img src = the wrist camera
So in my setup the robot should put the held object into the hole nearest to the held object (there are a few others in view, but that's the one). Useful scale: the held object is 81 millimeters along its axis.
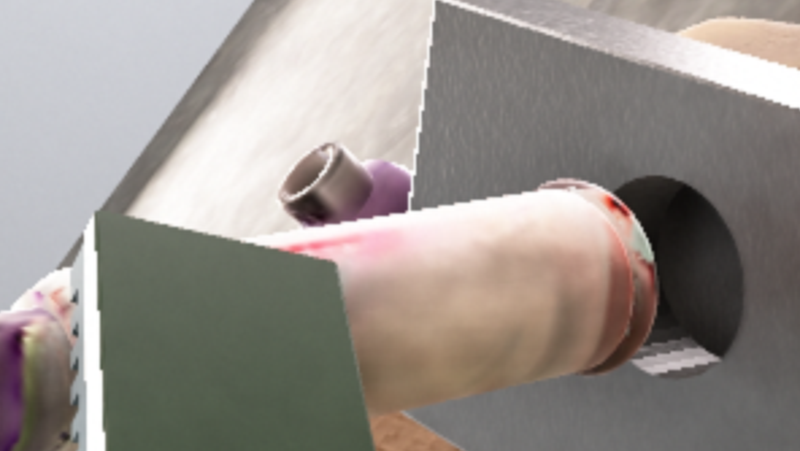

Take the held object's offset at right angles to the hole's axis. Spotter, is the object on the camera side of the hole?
Yes

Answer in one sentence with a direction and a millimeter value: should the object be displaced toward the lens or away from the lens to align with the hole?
It should be displaced 0.9 mm away from the lens.

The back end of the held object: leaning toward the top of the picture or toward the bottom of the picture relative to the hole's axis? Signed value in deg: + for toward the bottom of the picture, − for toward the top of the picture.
+1

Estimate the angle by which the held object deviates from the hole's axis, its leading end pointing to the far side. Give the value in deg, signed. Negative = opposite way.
+1

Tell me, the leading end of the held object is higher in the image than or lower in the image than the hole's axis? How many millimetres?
1.6 mm higher

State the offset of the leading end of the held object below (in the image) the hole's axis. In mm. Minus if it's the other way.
-1.6
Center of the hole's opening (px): [661, 277]
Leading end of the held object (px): [583, 275]
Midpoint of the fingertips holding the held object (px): [161, 355]
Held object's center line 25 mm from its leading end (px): [423, 302]
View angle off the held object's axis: 45°
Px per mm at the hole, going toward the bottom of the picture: 8.2
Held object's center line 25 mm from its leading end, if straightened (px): [419, 300]
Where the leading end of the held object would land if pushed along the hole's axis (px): [664, 263]
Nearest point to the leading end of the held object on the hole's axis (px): [581, 289]
